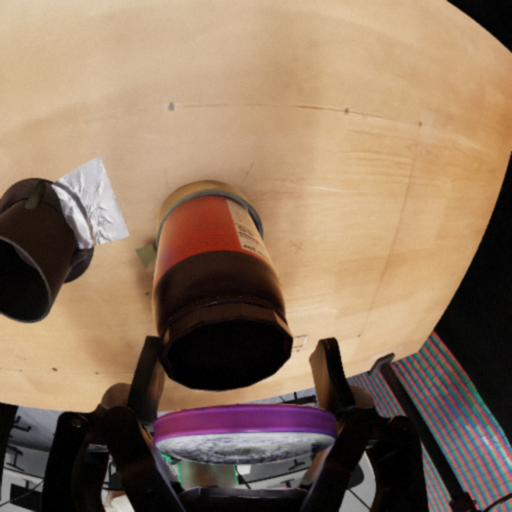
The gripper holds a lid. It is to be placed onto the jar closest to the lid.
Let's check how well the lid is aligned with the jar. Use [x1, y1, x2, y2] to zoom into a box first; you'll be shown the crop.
[90, 240, 360, 510]
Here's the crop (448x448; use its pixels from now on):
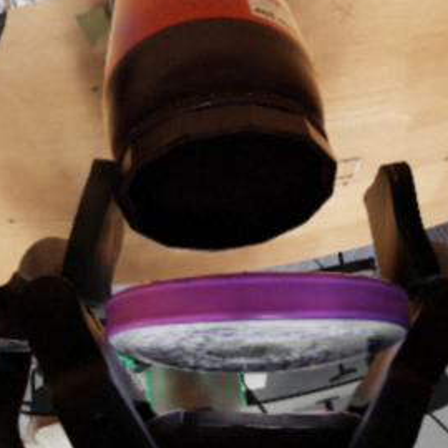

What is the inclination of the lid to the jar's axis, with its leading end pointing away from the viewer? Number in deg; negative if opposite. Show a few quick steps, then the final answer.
If it were straight, the lid would be seen about 73° from end-on
It's seen about 75° from end-on
Its rear end leans 75 - 73 = 2° away from the viewer, so its leading end points toward the viewer
So: -2
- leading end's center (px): (257, 322)
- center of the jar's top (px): (229, 201)
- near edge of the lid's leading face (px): (245, 270)
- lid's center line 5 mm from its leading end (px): (258, 342)
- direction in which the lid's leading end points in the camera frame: [-0.06, -0.60, 0.80]
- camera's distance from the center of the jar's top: 12.1 cm
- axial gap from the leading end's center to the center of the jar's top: 35.0 mm
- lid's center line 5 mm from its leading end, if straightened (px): (262, 342)
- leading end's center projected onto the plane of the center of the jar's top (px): (231, 200)
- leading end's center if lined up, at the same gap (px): (254, 323)
